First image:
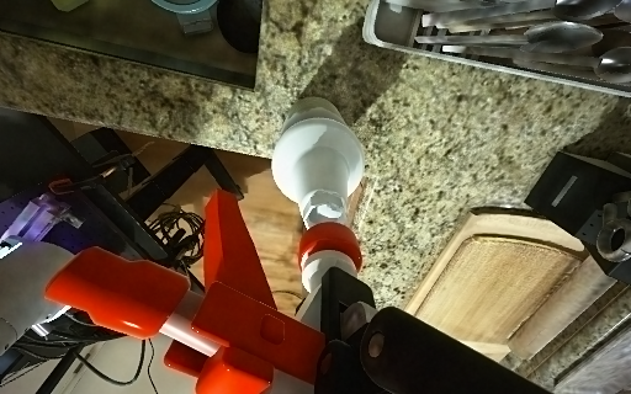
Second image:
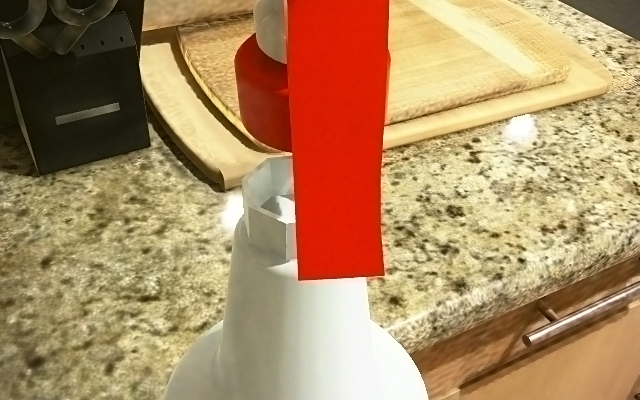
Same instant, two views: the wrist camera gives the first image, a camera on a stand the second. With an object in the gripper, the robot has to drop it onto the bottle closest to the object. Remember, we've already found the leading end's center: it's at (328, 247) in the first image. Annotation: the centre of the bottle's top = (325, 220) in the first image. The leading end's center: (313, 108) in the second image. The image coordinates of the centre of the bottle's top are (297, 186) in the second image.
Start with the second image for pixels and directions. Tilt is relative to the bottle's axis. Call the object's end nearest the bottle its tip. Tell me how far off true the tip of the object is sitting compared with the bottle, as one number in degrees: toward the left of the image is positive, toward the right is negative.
-2°
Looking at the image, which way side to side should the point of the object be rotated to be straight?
Left
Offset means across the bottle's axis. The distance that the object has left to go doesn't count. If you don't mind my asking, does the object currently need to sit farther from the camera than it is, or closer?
closer
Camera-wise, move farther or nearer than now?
Nearer
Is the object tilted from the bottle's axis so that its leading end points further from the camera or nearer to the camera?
Further
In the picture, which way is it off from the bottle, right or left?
right
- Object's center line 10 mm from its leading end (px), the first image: (329, 258)
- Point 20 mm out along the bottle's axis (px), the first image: (328, 241)
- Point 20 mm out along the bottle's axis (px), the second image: (298, 114)
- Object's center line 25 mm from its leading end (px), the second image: (311, 4)
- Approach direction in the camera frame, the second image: [-0.03, 0.78, 0.63]
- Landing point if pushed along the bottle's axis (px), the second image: (312, 178)
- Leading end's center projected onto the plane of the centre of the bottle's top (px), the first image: (325, 226)
